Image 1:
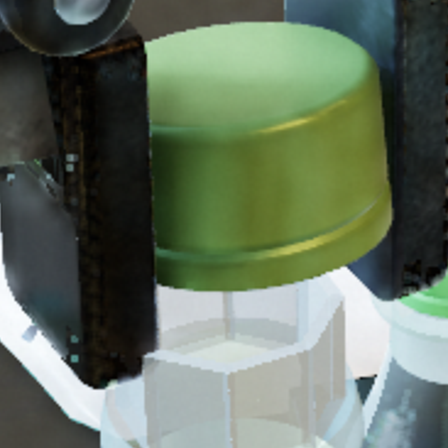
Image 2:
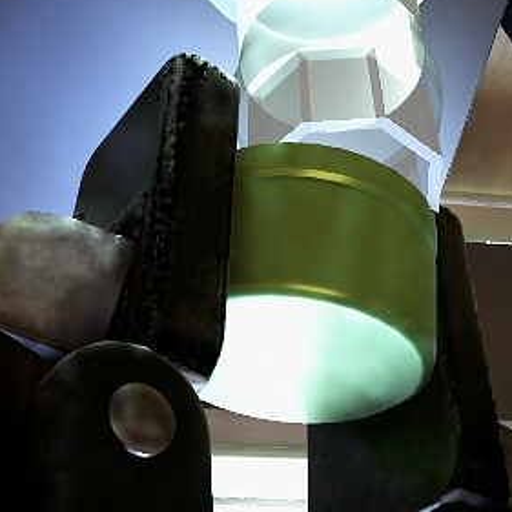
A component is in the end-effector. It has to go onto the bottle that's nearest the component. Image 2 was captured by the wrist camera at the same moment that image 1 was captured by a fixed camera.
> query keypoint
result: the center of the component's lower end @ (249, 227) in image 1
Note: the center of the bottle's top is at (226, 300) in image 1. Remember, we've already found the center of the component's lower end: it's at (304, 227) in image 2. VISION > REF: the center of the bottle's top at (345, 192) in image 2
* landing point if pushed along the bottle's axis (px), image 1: (251, 274)
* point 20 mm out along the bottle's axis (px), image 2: (360, 342)
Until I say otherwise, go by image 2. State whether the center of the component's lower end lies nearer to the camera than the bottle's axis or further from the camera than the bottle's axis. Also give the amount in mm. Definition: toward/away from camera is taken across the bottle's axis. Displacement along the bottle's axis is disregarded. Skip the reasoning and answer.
nearer, 0.8 mm
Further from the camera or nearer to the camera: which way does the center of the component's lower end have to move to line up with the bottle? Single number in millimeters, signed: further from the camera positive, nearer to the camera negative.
0.8
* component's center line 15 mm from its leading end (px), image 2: (289, 356)
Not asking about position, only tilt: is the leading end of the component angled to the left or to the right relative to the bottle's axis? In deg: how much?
right, 8 degrees
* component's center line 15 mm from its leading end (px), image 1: (232, 82)
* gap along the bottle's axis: 5.5 mm
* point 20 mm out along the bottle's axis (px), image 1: (217, 124)
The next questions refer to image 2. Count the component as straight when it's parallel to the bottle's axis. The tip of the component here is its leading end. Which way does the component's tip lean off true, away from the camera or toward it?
Toward
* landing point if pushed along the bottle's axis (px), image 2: (302, 190)
